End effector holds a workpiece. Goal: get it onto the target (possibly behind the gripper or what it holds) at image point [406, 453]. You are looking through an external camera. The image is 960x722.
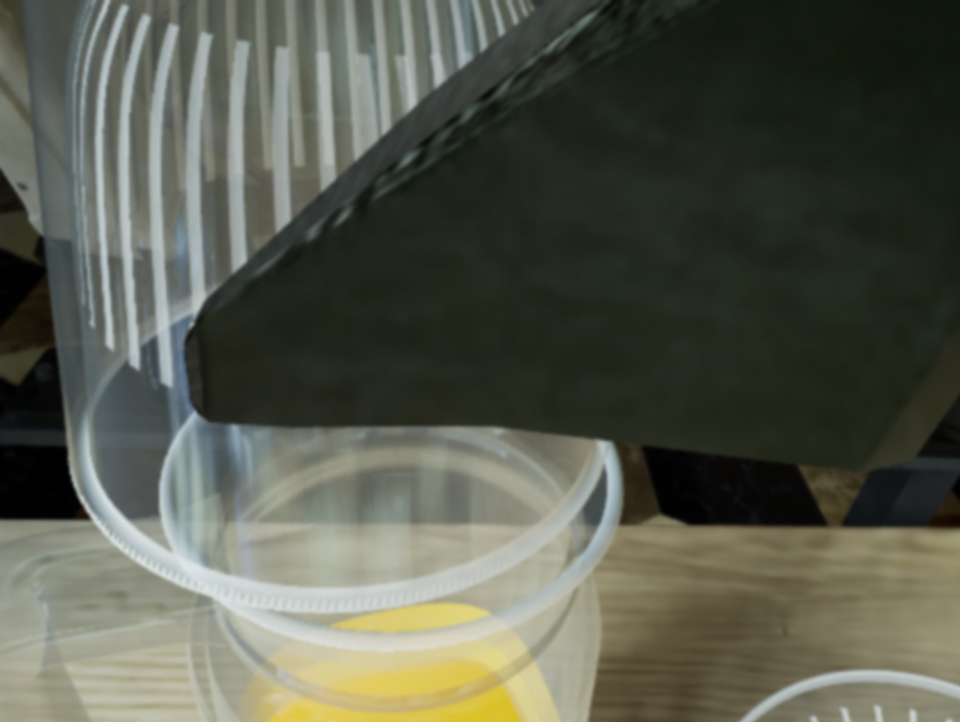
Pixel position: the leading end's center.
[361, 402]
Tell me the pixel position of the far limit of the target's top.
[399, 331]
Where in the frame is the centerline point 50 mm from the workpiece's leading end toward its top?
[343, 114]
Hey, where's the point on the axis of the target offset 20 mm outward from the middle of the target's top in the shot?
[407, 356]
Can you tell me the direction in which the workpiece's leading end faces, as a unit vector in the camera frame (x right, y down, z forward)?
[-0.13, 0.74, 0.66]
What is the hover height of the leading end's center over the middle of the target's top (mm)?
2.5 mm
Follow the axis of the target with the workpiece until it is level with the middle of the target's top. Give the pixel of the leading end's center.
[362, 414]
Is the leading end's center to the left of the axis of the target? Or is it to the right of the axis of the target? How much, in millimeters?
Left, 7.4 mm
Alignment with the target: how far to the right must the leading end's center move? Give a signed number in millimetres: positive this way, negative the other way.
7.4
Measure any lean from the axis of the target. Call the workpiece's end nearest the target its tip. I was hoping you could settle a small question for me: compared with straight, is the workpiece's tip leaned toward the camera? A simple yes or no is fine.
No
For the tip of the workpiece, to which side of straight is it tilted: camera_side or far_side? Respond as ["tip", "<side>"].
["tip", "far_side"]
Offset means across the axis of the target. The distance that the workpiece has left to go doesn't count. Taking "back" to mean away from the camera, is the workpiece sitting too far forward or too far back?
too far back
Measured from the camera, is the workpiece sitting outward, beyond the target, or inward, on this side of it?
Outward
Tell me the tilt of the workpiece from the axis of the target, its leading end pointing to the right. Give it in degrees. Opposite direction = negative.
1
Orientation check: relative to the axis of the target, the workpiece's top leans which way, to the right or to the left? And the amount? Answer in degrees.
Left, 1°
